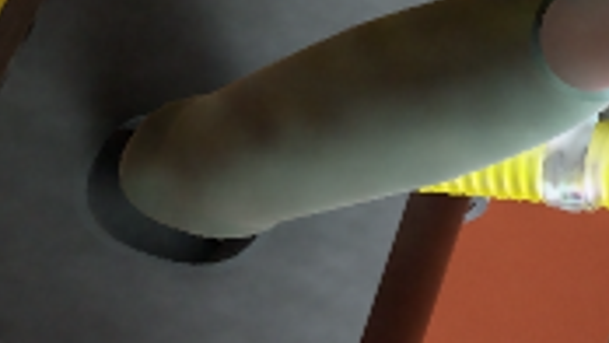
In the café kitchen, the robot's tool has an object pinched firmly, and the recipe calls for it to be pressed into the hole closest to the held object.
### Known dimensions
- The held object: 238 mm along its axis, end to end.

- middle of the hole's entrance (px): (185, 188)
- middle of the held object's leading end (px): (205, 170)
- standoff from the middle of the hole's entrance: 9 mm
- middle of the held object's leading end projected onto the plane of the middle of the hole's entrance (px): (182, 179)
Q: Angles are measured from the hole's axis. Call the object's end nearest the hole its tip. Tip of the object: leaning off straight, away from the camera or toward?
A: Away
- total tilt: 7°
